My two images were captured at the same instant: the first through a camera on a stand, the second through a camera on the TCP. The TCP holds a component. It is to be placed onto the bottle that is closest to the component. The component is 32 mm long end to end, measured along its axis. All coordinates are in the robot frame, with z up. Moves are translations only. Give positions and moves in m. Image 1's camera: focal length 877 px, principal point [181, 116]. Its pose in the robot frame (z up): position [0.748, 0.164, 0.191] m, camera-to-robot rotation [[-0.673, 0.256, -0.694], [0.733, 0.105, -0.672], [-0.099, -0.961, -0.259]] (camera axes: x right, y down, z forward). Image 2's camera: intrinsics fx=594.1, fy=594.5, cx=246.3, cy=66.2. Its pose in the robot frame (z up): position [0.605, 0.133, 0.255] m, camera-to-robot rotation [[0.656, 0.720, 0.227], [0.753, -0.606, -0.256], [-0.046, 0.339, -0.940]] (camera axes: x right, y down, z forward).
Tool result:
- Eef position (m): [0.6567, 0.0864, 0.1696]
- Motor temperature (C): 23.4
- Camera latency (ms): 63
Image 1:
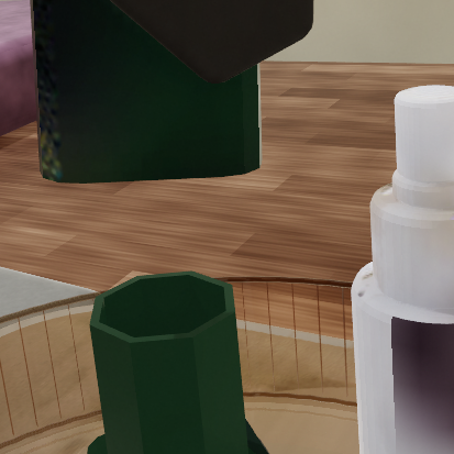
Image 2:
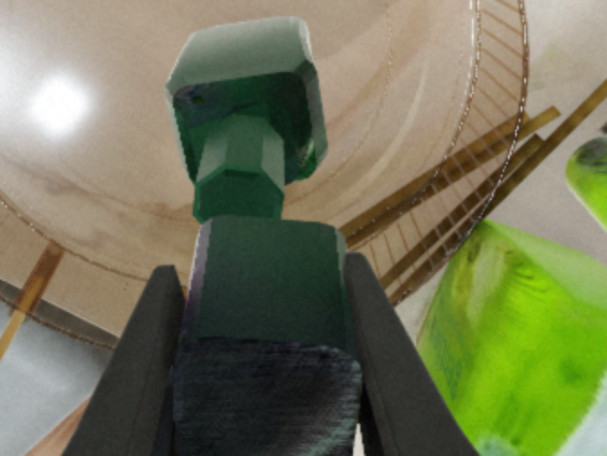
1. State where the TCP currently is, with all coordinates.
[0.6567, 0.0864, 0.1696]
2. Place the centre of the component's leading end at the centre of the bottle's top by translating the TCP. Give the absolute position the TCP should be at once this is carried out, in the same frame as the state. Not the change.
[0.6518, 0.0801, 0.1414]
